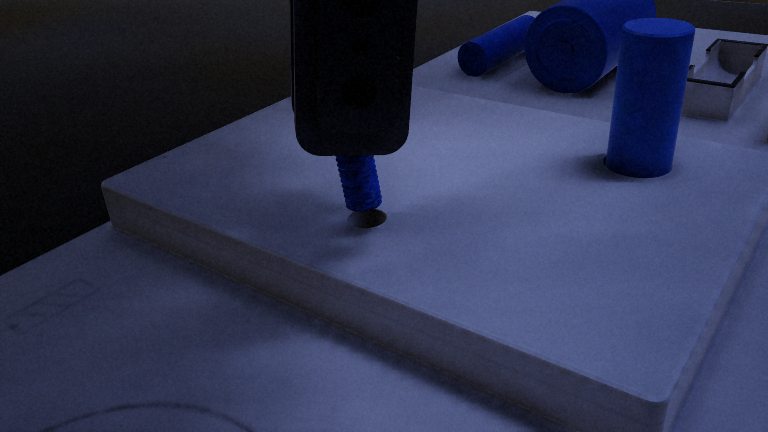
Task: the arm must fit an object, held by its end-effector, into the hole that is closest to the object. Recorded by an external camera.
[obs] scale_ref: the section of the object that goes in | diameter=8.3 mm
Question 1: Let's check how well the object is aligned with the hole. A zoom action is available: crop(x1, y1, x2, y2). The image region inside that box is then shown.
crop(290, 150, 440, 300)
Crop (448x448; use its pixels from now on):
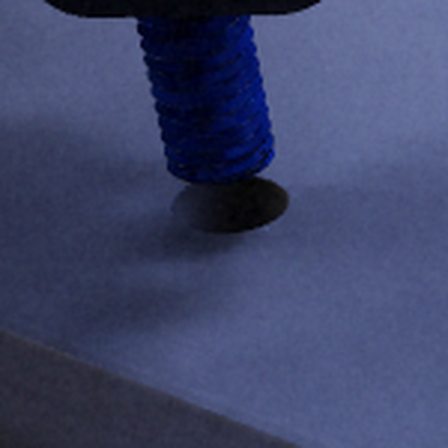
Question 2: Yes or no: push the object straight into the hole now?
No. Tilt the object's tail end 6 deg to the right, pivoting on its lower end. Move the object 4 mm away from the viewer. Then push it straight in.
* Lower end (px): [222, 161]
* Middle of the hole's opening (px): [230, 202]
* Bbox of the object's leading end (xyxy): [168, 134, 276, 190]
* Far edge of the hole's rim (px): [227, 174]
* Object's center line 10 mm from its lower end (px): [198, 43]
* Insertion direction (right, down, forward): [0.05, 0.87, 0.50]
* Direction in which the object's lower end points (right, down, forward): [0.16, 0.85, 0.50]
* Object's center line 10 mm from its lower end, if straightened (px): [213, 41]
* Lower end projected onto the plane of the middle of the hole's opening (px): [227, 225]
